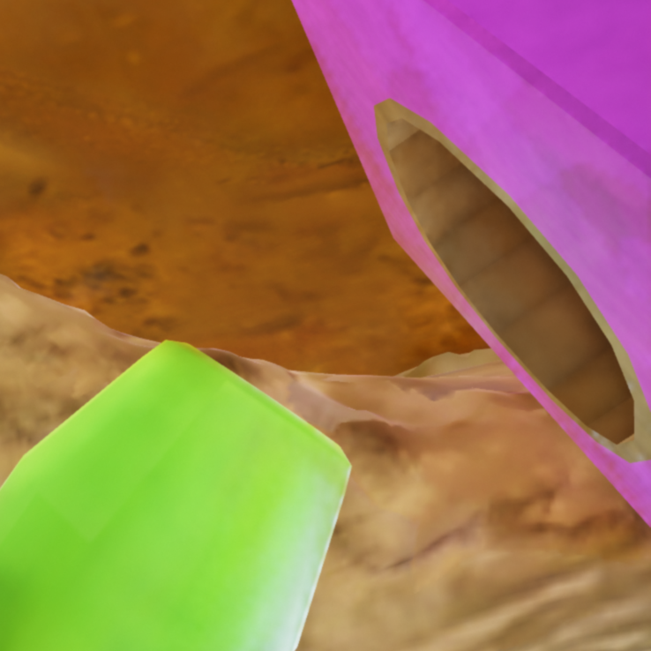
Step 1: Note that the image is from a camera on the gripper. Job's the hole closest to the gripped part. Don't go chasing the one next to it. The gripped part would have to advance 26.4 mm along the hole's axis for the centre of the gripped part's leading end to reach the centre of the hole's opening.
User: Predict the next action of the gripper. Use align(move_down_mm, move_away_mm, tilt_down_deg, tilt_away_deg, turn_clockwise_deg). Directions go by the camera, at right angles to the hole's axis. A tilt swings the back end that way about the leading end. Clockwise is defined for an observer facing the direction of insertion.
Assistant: align(4.4, -2.1, -22, 5, 0)

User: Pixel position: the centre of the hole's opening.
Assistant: (500, 282)

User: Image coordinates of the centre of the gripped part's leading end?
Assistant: (263, 394)

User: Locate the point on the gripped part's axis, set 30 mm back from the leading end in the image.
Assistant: (106, 629)

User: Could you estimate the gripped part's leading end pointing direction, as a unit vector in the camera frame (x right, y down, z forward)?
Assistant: [0.56, -0.83, 0.04]

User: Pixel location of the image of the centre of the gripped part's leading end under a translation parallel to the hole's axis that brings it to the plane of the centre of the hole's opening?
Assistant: (471, 251)

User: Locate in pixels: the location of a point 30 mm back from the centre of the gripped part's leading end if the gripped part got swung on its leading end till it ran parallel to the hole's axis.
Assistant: (41, 547)

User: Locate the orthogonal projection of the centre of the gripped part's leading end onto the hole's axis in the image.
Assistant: (285, 429)
